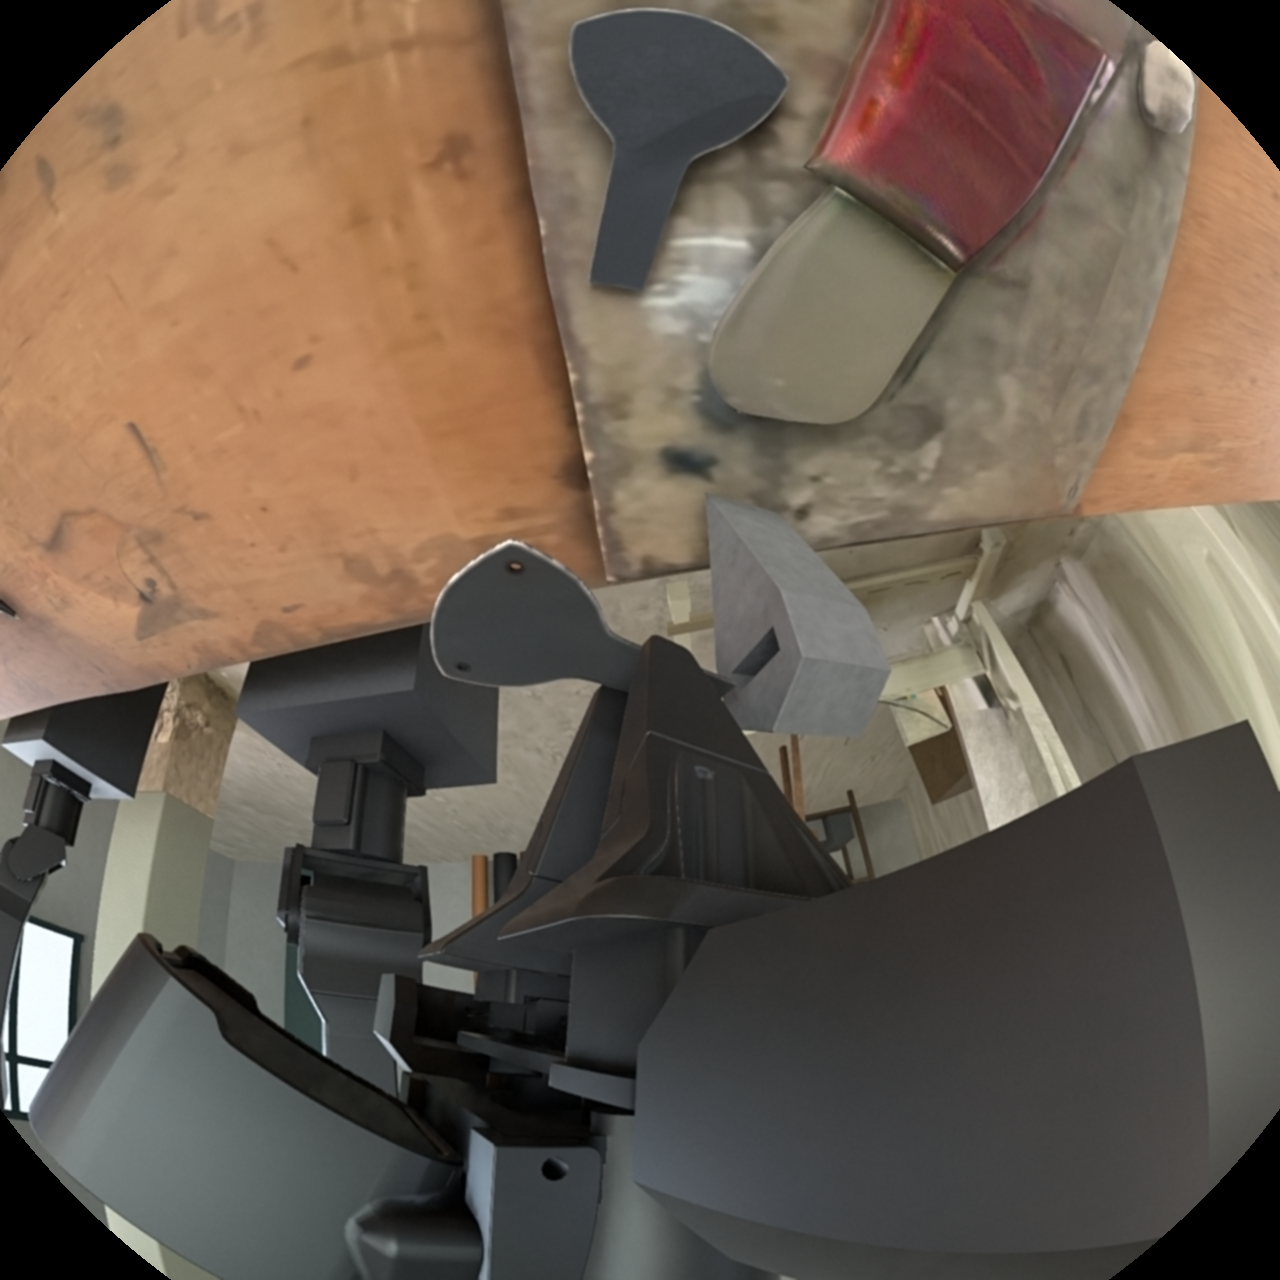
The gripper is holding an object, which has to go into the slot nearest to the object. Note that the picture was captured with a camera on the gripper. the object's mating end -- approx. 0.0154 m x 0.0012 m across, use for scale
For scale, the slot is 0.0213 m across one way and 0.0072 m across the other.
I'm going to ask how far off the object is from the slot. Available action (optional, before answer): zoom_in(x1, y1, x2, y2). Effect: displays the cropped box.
zoom_in(510, 540, 910, 940)
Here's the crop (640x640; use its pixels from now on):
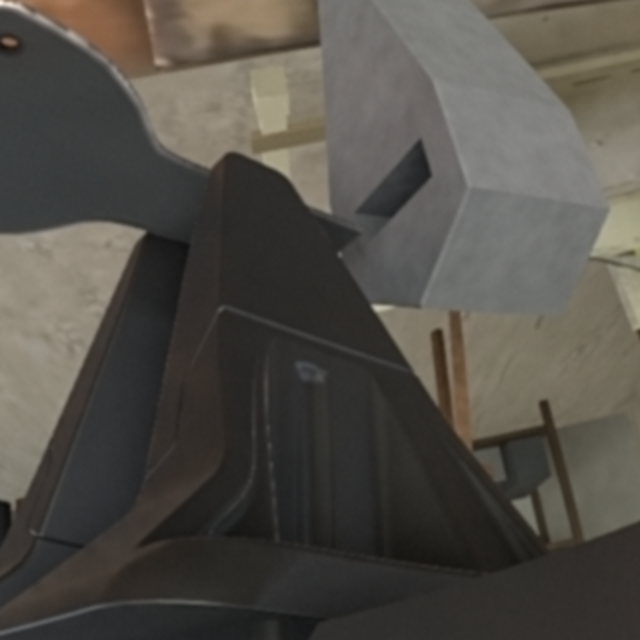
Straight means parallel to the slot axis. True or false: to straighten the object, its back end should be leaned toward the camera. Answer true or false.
false
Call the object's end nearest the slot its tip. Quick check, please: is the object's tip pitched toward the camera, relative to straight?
No
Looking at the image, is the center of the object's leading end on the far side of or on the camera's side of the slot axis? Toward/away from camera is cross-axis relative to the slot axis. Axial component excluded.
Far side
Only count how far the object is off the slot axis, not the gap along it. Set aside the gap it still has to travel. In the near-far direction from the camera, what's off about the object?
It's too far from the camera.
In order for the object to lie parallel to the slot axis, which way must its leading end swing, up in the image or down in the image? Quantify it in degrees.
Up, 9 deg
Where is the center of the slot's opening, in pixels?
(390, 195)
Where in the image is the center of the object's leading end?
(336, 251)
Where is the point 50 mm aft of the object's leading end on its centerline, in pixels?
(42, 158)
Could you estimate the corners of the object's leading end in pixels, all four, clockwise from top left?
(310, 269), (363, 226), (364, 232), (311, 275)
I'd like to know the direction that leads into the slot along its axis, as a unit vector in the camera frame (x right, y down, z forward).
[0.92, 0.14, 0.36]
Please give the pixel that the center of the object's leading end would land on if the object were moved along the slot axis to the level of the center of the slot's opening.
(362, 254)
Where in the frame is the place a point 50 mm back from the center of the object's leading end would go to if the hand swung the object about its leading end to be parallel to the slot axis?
(25, 215)
